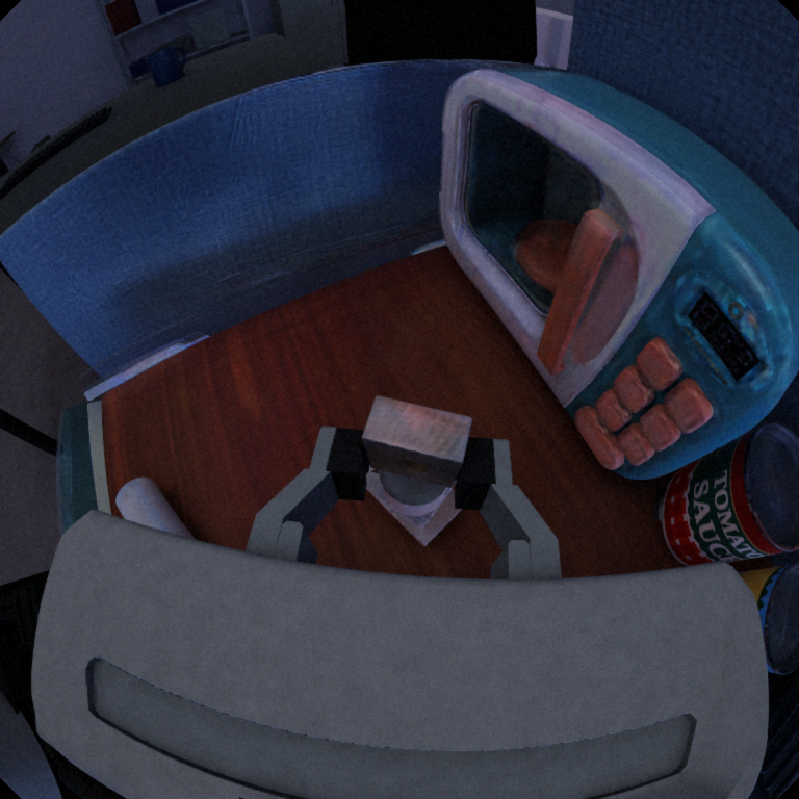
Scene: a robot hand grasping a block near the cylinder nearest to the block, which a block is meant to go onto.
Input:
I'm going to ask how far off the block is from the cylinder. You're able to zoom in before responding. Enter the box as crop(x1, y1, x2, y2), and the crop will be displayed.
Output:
crop(320, 380, 470, 530)
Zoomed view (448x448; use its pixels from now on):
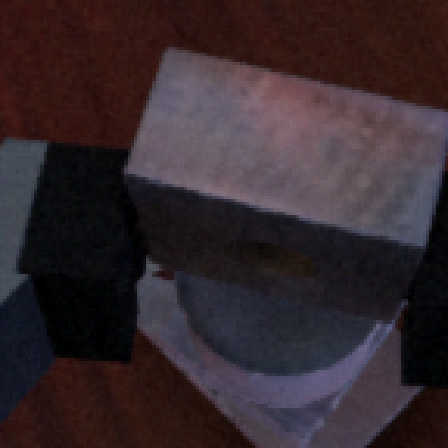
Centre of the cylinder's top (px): (284, 270)
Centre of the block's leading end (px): (285, 239)
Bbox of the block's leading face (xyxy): [148, 155, 419, 326]
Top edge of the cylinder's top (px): (282, 166)
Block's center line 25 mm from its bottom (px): (290, 158)
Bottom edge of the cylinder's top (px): (285, 379)
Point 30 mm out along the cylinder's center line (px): (285, 200)
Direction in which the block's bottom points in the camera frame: [0.02, 0.46, 0.89]
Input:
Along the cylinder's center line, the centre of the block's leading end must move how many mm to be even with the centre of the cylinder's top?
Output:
Unclear from nearly end-on: roughly 6 to 22 mm. A look from the side would settle it.
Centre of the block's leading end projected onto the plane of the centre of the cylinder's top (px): (284, 273)
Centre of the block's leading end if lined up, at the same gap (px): (285, 235)
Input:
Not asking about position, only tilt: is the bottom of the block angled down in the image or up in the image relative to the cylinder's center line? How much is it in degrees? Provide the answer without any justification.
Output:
Down, 2°
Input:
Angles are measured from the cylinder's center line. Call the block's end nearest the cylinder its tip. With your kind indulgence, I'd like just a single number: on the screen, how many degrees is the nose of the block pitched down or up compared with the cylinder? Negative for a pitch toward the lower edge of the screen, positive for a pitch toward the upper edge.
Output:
-2°
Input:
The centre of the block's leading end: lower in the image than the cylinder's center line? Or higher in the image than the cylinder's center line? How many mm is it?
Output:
Lower, 0.5 mm
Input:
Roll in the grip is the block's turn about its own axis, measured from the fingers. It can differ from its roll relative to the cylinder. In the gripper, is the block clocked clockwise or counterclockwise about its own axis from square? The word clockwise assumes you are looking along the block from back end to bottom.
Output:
Clockwise
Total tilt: 3°
